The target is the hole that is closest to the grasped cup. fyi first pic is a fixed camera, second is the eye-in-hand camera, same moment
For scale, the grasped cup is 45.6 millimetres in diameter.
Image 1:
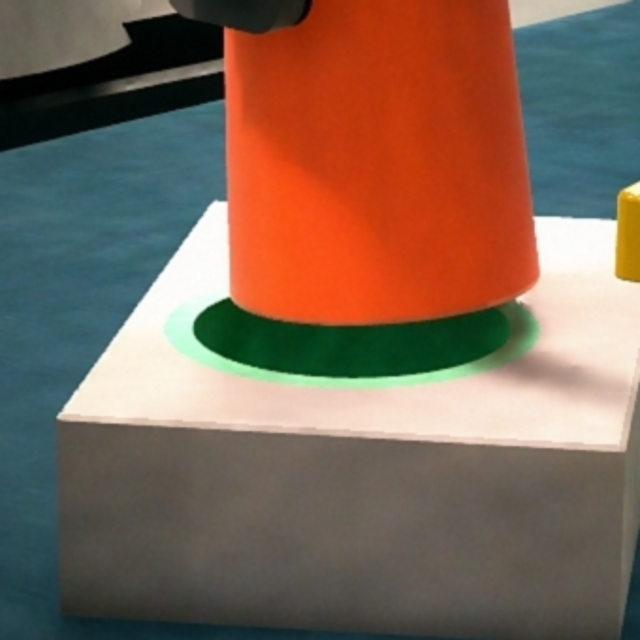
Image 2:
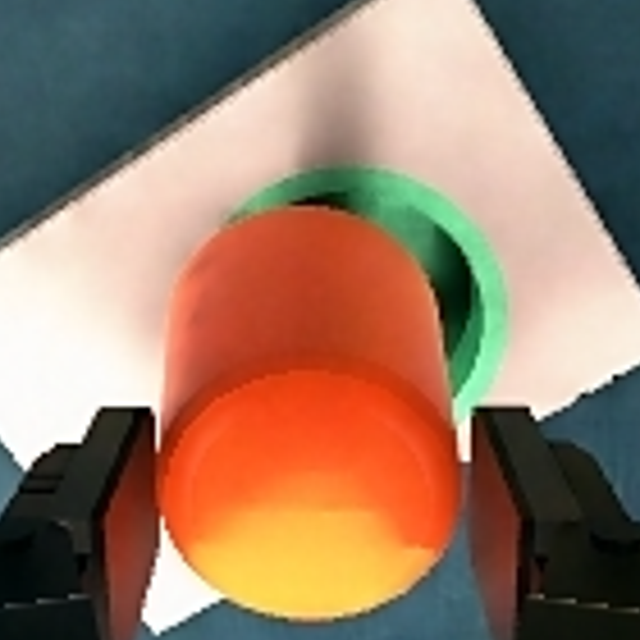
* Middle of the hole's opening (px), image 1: [352, 326]
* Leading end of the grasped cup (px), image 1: [385, 284]
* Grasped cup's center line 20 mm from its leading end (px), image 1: [376, 151]
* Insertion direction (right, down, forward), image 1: [-0.01, 0.95, 0.31]
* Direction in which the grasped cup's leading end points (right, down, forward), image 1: [0.06, 0.96, 0.26]
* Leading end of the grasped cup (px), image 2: [302, 335]
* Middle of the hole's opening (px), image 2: [347, 325]
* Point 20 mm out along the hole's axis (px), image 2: [349, 365]
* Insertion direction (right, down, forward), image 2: [0.04, -0.35, 0.94]
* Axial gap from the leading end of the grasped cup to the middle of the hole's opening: 4.6 mm
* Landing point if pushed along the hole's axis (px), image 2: [303, 326]
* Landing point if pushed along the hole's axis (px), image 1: [384, 314]
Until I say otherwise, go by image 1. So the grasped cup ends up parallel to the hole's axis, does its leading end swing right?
No
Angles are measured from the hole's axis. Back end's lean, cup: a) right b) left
b
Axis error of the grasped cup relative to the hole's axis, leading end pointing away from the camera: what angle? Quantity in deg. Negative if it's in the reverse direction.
-3.0
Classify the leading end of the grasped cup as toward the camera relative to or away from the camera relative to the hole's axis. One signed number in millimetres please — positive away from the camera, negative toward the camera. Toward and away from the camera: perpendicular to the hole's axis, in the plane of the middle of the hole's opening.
5.9
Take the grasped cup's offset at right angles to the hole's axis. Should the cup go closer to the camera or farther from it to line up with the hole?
Closer
